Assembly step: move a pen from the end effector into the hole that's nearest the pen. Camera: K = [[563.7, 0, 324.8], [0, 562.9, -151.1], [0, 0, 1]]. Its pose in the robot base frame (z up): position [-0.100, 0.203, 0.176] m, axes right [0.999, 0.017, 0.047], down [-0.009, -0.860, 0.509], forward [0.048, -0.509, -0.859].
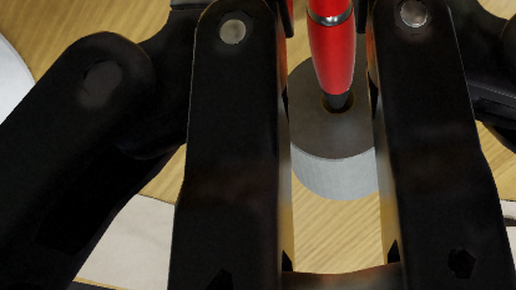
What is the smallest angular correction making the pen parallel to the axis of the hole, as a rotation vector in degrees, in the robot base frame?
[-7, -1, 4]

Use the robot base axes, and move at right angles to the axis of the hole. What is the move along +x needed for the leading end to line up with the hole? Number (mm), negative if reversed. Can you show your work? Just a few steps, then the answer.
Move right ≈ 0.4 mm, along [0.99, 0.14, -0.09]
Move to the far side ≈ 4.7 mm, along [-0.09, -0.01, -1.00]
x: 0.4 × 0.99 + 4.7 × -0.09 = 0.0 mm
So: 0.0

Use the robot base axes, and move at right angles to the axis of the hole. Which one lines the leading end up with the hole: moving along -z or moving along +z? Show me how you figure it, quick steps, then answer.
Move right ≈ 0.4 mm, along [0.99, 0.14, -0.09]
Move to the far side ≈ 4.7 mm, along [-0.09, -0.01, -1.00]
z: 0.4 × -0.09 + 4.7 × -1.0 = -4.7 mm
So: -z

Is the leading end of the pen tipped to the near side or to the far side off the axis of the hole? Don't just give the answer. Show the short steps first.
If it were straight, the pen would be seen about 35° from end-on
It's seen about 28° from end-on
Its back end leans 35 - 28 = 7° to the near side, so its leading end points to the far side
So: far side

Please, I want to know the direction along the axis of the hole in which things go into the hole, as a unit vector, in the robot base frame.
[0.14, -0.99, 0.00]

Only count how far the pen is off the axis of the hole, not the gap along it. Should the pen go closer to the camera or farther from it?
Farther

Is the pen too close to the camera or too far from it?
Too close

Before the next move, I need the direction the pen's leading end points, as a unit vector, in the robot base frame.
[0.08, -0.99, -0.13]

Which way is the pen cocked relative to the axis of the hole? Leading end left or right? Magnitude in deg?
3° left

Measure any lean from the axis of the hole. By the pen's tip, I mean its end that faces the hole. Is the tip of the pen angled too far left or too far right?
Too far left

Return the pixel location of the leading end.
x=337, y=102

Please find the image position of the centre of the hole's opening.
x=337, y=98

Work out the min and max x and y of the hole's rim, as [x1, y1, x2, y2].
[321, 84, 354, 113]

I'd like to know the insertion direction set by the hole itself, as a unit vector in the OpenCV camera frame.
[0.12, 0.85, 0.51]

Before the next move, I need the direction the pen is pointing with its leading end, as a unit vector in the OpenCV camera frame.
[0.05, 0.78, 0.62]

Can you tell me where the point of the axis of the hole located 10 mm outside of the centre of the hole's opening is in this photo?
x=334, y=79

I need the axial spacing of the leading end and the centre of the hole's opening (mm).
4.6

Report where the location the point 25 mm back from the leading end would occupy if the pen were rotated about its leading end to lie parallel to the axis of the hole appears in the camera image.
x=328, y=51

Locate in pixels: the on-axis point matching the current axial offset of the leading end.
x=336, y=90

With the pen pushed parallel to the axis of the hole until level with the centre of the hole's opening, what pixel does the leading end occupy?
x=339, y=111
